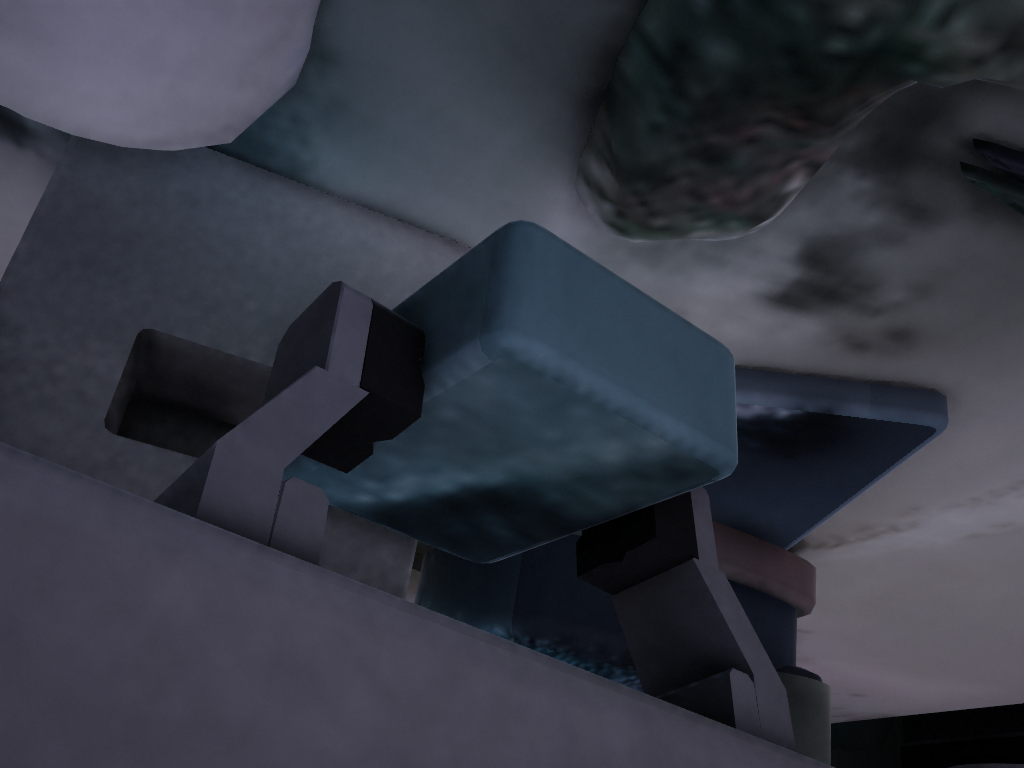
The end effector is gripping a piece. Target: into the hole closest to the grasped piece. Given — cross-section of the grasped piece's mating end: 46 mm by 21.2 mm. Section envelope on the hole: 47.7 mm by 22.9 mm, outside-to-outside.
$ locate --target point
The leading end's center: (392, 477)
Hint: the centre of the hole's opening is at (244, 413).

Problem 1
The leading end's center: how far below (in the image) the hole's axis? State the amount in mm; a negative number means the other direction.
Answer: 16.0

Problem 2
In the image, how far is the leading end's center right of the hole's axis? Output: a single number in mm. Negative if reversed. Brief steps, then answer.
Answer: Leading end at (392, 477), hole at (244, 413)
Gap along the axis ≈ 19.8 mm
Pushed straight in, it lands at (364, 505)
Its miss has a component of 128.1 px right
Scale that way ≈ 5.05 px/mm
Offset = 128.1 / 5.05 = 25.4 mm
Answer: 25.4

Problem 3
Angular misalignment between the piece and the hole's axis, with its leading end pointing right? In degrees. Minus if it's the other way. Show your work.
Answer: Leading end at (392, 477)
50 mm back along its center line: (576, 376)
If it were straight, that would be at (495, 374)
The difference has a component of 88.1 px right
At about 6.51 px/mm, that's 88.1 / 6.51 = 13.5 mm
Its rear end leans asin(13.5 / 50) = 16° that way, so its leading end points left
Answer: -16

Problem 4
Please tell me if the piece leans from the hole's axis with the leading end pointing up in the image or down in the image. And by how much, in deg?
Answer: 3° down
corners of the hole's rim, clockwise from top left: (140, 325), (371, 398), (346, 500), (99, 430)
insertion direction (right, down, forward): [-0.39, 0.37, 0.84]
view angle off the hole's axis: 22°
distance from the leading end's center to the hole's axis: 30.0 mm
